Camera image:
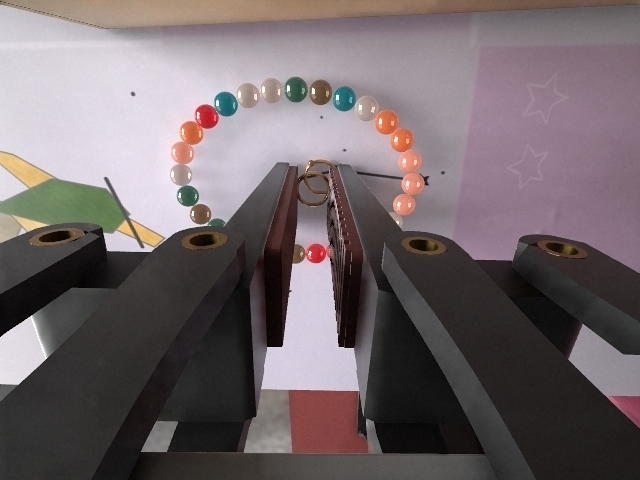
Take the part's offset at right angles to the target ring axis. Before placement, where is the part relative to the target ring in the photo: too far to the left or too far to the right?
It's too far to the left.
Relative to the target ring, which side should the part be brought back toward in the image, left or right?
Right
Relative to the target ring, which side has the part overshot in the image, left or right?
Left
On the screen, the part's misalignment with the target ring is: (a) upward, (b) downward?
(b) downward
